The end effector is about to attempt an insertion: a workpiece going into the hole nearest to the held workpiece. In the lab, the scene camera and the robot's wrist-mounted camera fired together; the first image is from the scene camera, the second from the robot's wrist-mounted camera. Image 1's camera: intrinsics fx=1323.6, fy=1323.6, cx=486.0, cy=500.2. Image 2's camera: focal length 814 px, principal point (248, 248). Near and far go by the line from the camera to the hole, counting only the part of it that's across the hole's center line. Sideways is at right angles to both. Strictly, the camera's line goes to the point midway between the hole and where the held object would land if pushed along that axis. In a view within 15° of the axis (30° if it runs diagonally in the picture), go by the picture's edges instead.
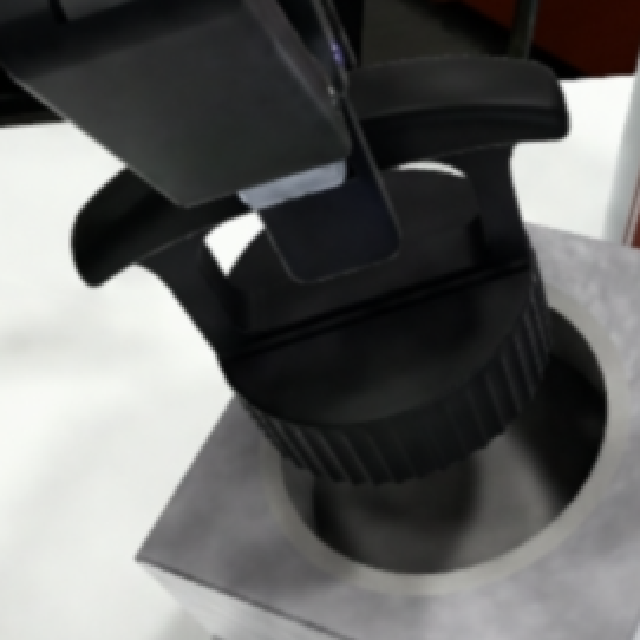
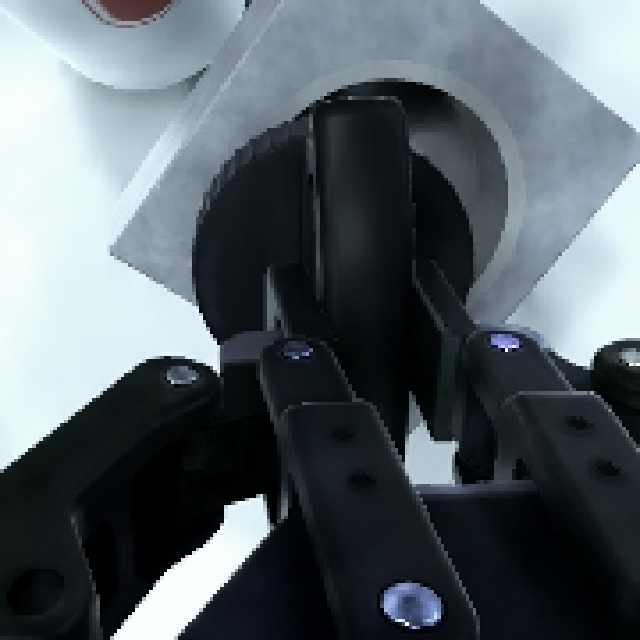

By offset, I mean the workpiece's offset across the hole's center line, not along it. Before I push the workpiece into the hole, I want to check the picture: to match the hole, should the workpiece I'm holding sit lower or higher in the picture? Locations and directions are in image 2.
higher

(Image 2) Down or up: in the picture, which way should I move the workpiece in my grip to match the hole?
up

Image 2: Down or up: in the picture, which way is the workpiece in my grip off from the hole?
down

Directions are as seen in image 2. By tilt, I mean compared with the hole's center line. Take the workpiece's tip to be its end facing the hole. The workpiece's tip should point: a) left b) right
a

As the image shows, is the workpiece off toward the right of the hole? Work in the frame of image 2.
No
